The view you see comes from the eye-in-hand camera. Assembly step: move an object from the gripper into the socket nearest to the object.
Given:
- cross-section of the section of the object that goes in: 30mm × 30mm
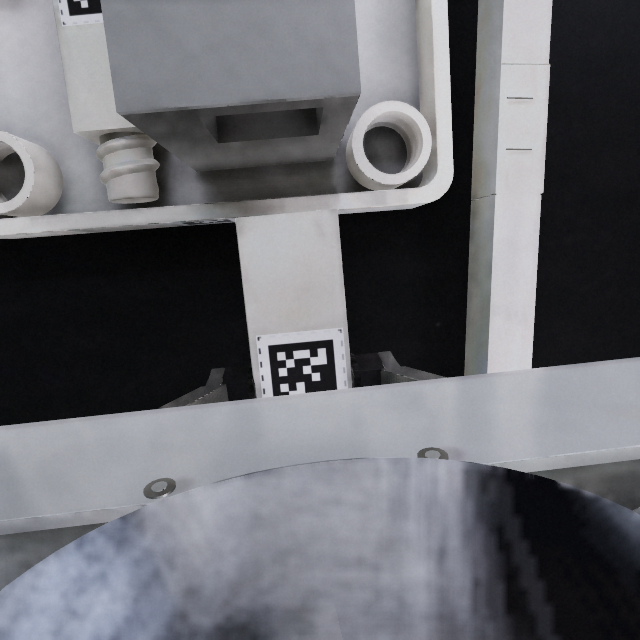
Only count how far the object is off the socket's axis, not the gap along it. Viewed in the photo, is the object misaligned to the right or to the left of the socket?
Right
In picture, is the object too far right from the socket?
Yes
